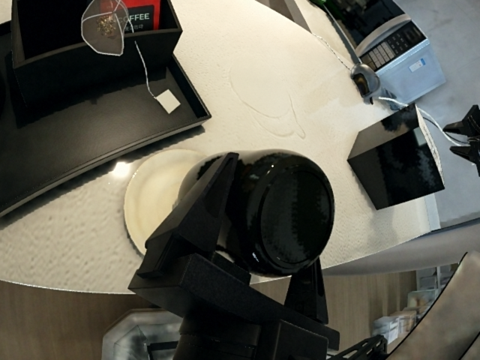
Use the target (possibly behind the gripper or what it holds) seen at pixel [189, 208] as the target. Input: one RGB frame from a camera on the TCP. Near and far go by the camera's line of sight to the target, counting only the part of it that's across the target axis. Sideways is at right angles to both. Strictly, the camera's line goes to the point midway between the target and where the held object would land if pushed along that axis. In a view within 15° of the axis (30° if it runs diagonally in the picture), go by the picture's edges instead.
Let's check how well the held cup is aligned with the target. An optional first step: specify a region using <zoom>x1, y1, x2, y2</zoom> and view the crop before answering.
<zoom>40, 40, 320, 320</zoom>
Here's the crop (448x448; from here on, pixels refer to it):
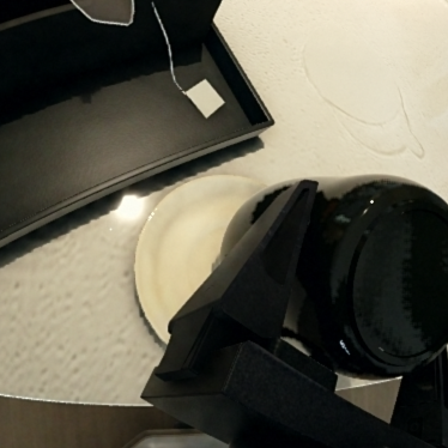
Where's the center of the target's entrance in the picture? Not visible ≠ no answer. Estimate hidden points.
(238, 269)
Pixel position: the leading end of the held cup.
(297, 261)
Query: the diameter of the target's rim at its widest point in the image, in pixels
191 px
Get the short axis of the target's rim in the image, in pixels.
175 px
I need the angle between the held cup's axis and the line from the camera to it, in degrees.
27°
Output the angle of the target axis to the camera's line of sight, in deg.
22°
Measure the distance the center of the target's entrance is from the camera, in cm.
20.3 cm
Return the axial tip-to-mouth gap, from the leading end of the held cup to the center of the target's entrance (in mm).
17.9 mm
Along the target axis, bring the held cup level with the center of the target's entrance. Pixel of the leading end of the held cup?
(283, 268)
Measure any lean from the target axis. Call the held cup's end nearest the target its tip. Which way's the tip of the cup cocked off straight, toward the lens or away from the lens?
Away
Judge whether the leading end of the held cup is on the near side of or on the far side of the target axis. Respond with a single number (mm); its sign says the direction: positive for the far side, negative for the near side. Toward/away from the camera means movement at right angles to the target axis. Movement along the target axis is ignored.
25.6
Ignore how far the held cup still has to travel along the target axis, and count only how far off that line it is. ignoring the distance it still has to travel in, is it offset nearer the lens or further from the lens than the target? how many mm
further from the lens, 25.6 mm
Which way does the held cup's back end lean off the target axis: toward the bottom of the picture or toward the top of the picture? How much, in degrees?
Down, 15°
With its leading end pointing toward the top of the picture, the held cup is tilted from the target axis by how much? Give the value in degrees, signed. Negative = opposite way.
15
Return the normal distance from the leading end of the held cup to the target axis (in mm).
27.9 mm
